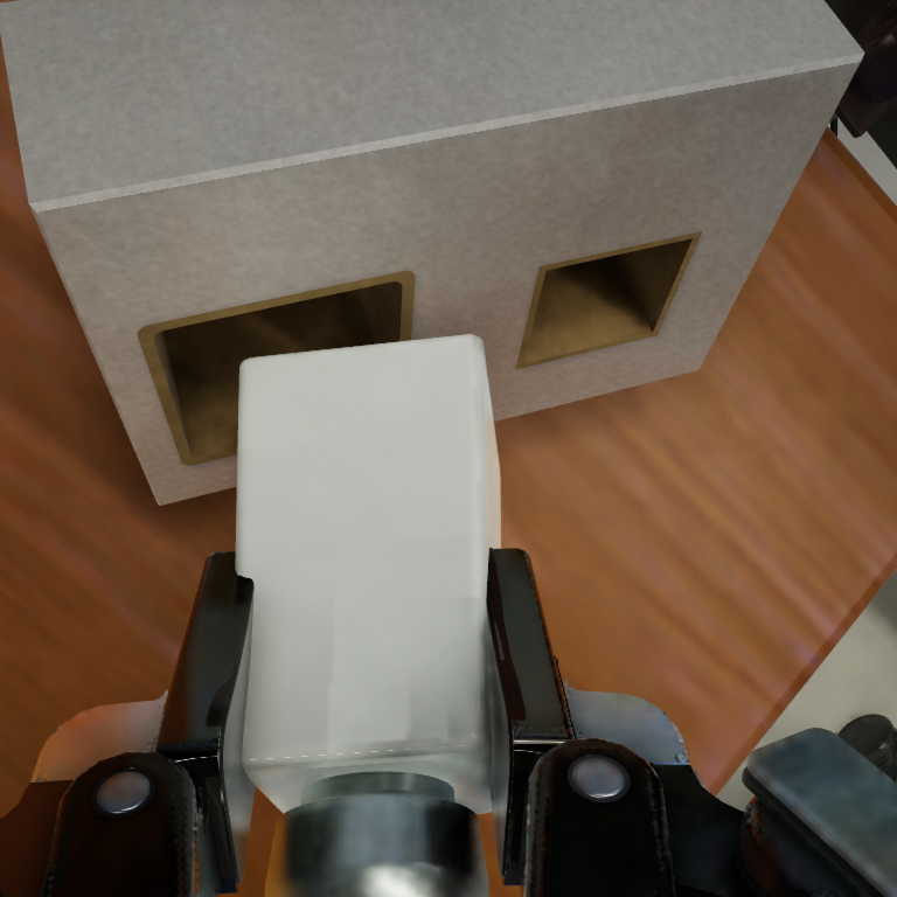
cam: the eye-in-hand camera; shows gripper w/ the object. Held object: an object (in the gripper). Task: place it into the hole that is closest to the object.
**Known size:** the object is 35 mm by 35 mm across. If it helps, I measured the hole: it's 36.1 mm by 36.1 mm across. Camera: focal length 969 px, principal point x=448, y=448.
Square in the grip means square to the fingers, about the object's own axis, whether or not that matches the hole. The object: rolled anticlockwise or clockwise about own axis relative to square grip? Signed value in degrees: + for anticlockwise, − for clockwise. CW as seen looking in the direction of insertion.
9

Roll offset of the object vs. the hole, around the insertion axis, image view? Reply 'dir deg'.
ccw 10

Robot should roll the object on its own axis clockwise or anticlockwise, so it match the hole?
clockwise

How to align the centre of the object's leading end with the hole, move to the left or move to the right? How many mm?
Left, 12 mm

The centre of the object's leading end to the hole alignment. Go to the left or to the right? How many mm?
Left, 12 mm

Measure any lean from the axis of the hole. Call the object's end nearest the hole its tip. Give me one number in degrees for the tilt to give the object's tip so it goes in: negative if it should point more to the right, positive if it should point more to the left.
+16°

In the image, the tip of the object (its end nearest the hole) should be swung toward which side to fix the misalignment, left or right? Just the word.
left

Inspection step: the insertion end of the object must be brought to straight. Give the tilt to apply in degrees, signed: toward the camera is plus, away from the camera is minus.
8°

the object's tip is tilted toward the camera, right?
no

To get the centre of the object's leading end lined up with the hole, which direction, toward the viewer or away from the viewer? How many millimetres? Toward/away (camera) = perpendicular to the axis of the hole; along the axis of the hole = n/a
Toward, 2 mm

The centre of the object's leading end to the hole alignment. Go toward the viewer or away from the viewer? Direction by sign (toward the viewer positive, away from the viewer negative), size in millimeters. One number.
2

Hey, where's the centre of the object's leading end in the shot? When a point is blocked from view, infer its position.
x=380, y=416

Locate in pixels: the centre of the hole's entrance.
x=289, y=376

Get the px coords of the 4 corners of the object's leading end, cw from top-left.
x=237, y=355, x=481, y=328, x=500, y=467, x=297, y=487

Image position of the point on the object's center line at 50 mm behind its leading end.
x=378, y=732

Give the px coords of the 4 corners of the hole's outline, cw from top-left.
x=151, y=333, x=402, y=279, x=396, y=410, x=192, y=459

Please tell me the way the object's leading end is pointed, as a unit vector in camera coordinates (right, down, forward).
[-0.04, -0.82, 0.58]

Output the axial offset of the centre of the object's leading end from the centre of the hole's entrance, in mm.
10 mm

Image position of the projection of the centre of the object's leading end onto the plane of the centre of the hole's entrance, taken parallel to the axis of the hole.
x=361, y=362
